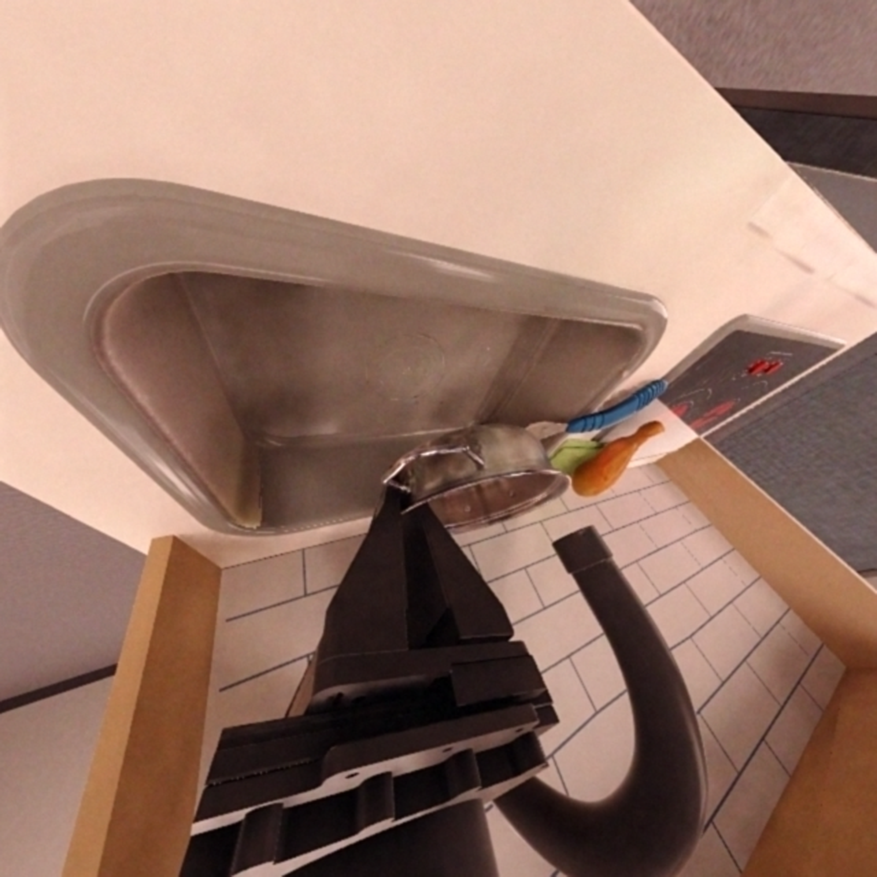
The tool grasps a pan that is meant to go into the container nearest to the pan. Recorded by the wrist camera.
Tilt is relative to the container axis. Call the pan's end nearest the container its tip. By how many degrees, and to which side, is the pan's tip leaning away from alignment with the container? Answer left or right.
8 degrees, right
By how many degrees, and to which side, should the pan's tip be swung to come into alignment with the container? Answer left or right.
8 degrees, left
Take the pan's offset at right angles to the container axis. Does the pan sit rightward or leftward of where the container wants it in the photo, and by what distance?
Rightward, 10 mm
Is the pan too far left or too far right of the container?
right
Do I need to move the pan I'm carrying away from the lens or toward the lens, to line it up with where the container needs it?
I need to move it toward the lens.
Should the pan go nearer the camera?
Yes
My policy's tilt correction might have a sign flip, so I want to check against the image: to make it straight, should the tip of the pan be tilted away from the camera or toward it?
The tip should be tilted away from the camera.
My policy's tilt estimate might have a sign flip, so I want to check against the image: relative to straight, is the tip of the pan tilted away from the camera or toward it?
The tip is tilted toward the camera.
